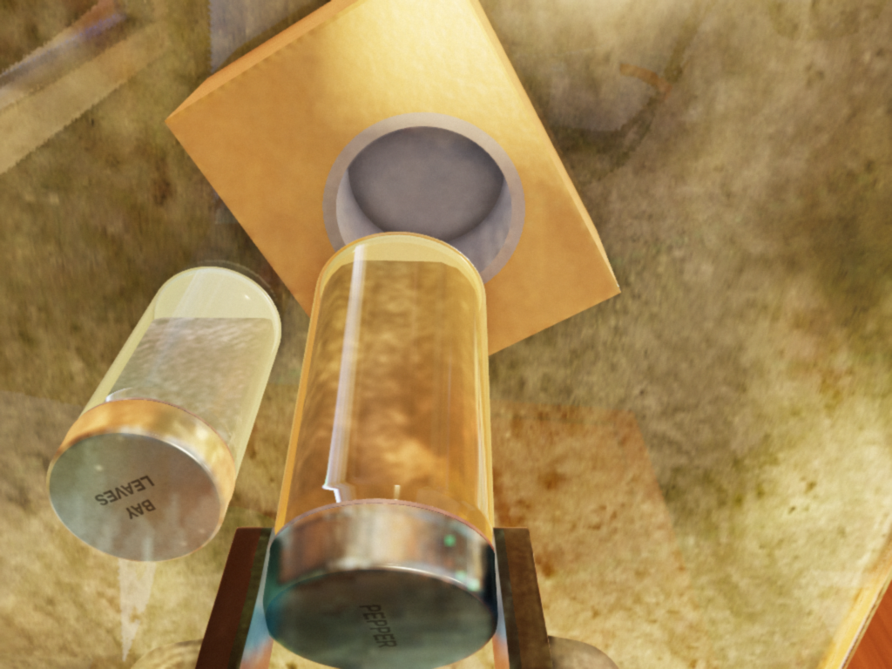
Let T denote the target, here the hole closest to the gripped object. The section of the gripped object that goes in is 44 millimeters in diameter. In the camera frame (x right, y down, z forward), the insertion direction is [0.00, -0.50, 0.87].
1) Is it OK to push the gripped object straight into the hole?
No. Swing the gripped object's rear end 15° towards the camera, pivoting on its leading end. Move the gripped object 4 mm right and 18 mm towards the camera. Then push it straight in.
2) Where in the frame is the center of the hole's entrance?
(424, 213)
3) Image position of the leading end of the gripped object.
(401, 292)
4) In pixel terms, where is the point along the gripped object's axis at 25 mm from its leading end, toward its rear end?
(396, 362)
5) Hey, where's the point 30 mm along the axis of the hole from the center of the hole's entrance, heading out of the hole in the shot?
(421, 261)
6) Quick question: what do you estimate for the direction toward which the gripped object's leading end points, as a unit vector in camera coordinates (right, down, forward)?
[0.01, -0.71, 0.70]
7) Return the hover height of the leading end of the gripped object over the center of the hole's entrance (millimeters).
12
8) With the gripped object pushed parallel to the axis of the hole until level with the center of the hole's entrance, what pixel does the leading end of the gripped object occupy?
(403, 272)
